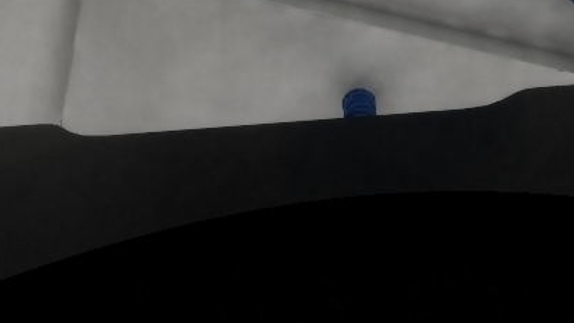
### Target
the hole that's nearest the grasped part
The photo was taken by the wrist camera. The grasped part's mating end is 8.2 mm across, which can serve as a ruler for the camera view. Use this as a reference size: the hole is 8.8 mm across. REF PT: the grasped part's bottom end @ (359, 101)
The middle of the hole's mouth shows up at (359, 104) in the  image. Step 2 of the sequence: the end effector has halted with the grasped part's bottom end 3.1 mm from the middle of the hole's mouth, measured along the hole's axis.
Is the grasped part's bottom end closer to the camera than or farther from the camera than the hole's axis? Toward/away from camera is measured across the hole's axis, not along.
Closer

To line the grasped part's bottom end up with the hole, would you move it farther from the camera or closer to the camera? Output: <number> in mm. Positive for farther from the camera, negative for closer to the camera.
+2.6
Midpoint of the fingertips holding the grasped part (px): (354, 138)
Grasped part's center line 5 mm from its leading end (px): (359, 111)
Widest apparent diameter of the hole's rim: 33 px
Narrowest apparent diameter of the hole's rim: 30 px
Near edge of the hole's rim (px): (358, 89)
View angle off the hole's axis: 30°
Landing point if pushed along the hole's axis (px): (359, 95)
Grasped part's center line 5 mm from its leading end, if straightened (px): (360, 111)
